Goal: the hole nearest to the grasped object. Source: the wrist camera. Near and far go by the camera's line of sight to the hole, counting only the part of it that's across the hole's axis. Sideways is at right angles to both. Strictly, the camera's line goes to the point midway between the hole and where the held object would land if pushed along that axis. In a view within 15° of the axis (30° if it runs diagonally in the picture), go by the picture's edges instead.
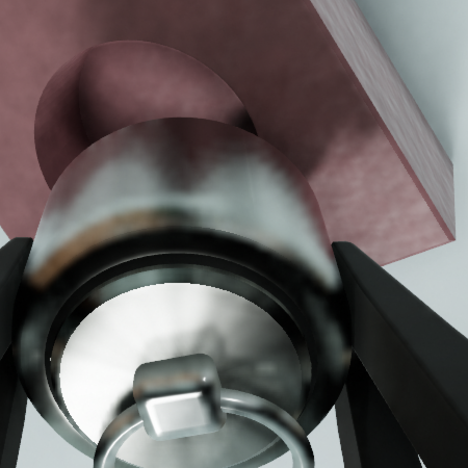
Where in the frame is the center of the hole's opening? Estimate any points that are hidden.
(143, 155)

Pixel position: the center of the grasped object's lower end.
(181, 242)

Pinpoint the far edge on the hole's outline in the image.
(93, 236)

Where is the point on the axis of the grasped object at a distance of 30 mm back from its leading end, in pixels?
(180, 385)

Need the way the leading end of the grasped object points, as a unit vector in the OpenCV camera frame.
[0.03, -0.36, 0.93]

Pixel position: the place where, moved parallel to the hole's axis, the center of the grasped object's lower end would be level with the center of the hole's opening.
(215, 180)

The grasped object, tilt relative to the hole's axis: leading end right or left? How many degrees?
left, 15°

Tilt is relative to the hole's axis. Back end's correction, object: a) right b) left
b
